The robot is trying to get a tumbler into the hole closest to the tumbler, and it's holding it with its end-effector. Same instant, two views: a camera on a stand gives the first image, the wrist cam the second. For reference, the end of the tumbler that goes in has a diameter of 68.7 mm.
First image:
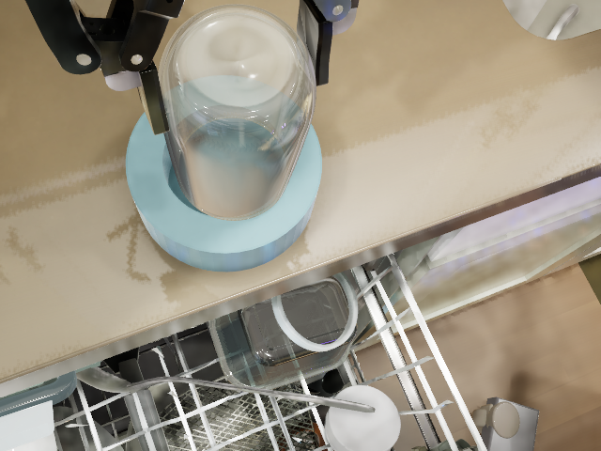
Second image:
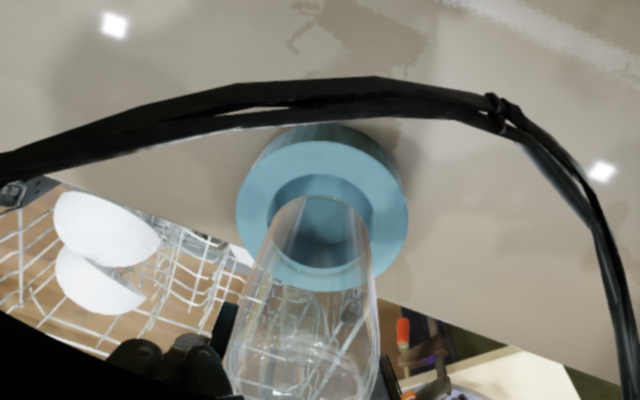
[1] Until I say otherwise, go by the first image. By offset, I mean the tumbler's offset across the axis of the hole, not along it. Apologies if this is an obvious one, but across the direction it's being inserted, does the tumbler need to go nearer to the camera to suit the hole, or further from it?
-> further
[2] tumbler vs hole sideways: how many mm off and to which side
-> 5 mm, right
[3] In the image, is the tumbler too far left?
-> No
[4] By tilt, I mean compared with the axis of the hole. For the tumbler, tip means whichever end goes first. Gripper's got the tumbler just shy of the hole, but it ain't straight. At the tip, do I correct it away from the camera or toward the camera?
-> Toward
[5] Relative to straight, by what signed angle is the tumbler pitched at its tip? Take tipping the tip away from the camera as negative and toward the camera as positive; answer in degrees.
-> -2°
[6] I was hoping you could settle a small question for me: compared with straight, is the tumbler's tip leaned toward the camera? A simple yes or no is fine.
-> No
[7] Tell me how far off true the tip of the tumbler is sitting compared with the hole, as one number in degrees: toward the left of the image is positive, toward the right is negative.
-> 2°
